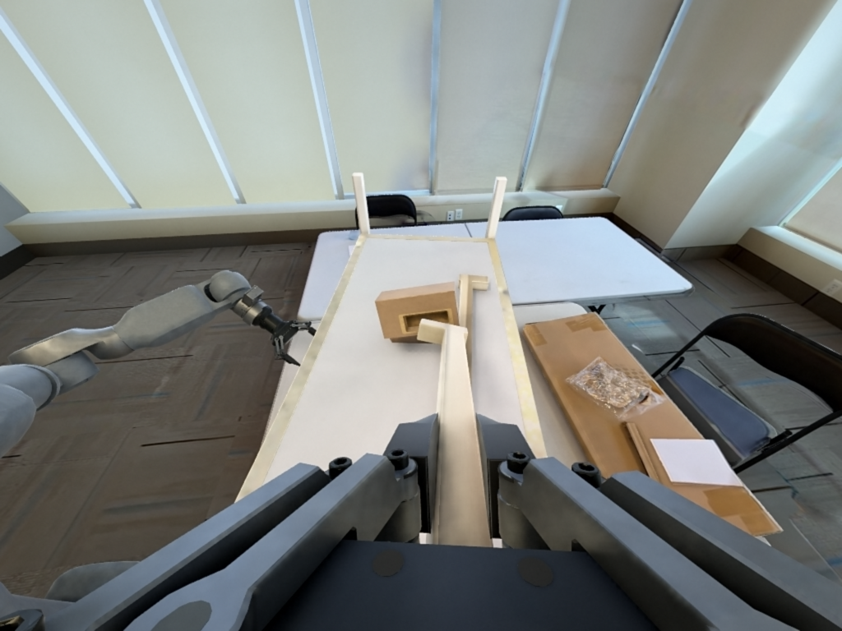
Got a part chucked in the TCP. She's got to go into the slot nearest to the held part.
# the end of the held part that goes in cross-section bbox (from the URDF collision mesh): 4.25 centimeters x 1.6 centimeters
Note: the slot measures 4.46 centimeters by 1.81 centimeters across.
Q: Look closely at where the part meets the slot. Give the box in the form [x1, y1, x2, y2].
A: [310, 290, 580, 560]
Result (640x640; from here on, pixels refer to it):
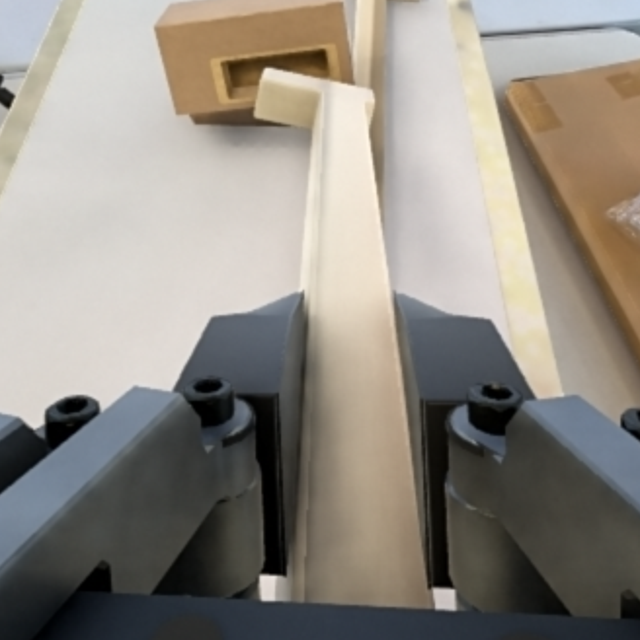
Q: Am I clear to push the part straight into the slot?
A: Not yet. Tilt the part's back end 8° away from the camera, pivoting on its leading end. Roll it 20° counterclockwise, as seen from its back end. Shift the part 1.67 cm left and 0.21 cm away from the camera. Then guide it straight in.
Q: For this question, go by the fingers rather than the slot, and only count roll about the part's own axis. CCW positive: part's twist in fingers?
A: -15°
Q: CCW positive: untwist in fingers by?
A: +15°
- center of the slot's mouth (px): (275, 74)
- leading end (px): (314, 96)
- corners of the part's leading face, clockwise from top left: (265, 66), (373, 88), (363, 127), (257, 104)
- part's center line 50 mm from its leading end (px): (310, 145)
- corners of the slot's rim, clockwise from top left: (219, 61), (326, 48), (332, 88), (228, 99)
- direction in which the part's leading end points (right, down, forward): [0.10, -0.26, 0.96]
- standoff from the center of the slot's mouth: 1.93 cm
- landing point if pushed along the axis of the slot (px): (316, 76)
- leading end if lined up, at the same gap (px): (271, 95)
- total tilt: 8°
